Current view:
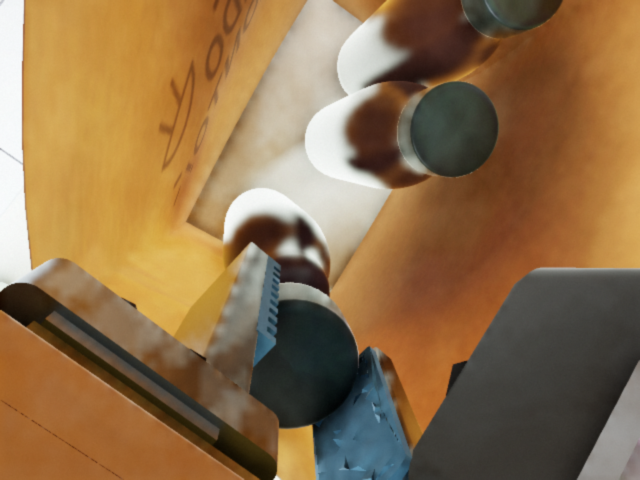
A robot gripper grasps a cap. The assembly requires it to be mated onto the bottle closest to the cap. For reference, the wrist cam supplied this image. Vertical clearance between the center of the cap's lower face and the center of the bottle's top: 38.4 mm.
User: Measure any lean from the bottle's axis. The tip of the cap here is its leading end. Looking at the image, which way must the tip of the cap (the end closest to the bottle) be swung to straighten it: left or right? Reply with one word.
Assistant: left

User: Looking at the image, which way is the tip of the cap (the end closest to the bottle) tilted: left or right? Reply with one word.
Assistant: right

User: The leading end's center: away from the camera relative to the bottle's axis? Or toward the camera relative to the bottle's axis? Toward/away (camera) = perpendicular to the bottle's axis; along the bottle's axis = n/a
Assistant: Toward

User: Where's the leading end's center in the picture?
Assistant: (287, 341)

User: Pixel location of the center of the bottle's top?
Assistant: (294, 298)

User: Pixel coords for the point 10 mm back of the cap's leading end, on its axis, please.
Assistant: (290, 358)

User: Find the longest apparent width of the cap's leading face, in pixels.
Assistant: 124 px

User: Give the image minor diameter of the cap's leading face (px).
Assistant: 115 px

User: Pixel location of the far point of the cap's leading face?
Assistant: (307, 393)

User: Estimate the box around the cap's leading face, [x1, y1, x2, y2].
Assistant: [224, 281, 348, 398]

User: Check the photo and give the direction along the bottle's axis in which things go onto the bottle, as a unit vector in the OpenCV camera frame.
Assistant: [-0.18, -0.18, 0.97]

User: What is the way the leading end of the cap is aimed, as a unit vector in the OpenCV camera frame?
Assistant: [-0.13, -0.20, 0.97]

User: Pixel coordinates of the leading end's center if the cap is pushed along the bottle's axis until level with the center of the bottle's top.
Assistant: (273, 297)
